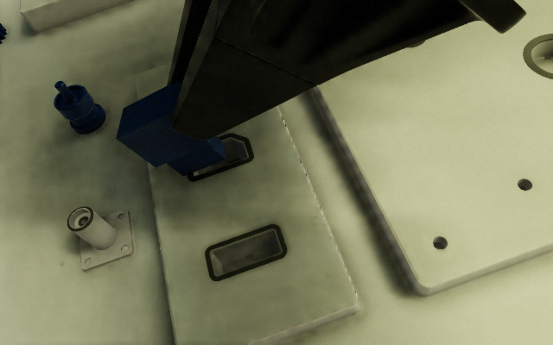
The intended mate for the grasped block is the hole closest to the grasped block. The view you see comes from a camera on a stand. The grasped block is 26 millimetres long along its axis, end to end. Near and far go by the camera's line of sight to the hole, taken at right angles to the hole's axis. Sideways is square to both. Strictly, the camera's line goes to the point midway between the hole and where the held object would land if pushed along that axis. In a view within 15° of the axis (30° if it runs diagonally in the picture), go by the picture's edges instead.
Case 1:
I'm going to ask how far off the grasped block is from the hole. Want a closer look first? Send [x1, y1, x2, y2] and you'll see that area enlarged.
[120, 60, 300, 240]
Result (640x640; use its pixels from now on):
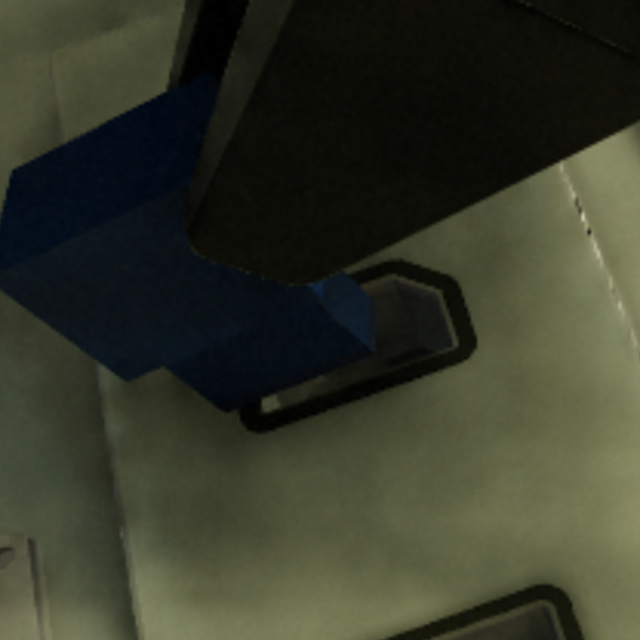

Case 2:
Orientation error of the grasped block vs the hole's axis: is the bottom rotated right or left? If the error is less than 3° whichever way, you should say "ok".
Right

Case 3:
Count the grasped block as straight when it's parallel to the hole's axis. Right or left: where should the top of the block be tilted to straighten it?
right

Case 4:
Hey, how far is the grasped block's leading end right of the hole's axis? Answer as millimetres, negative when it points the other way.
-4

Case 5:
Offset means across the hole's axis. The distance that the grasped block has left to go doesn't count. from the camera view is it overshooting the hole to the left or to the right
to the left

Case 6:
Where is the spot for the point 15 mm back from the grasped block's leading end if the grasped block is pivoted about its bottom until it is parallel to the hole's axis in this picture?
(244, 248)

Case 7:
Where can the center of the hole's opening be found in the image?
(346, 336)

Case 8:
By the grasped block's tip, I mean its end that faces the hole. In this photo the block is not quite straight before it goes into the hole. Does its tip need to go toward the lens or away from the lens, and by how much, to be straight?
Away from the lens, 11°

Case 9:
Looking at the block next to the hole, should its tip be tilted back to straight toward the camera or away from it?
Its tip should be tilted back away from the camera.

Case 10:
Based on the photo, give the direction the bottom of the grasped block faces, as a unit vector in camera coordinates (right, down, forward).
[0.49, 0.50, 0.71]

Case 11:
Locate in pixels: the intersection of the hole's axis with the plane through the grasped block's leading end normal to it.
(332, 307)

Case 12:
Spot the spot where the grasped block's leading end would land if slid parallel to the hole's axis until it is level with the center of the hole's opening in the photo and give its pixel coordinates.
(316, 378)

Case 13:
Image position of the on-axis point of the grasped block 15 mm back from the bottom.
(191, 255)

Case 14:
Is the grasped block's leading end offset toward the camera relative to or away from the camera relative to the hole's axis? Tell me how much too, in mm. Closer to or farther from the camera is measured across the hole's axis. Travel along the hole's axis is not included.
3 mm toward

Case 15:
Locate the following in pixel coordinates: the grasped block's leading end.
(300, 349)

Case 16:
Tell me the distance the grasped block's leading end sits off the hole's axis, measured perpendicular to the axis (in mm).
5

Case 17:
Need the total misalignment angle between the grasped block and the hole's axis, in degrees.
20
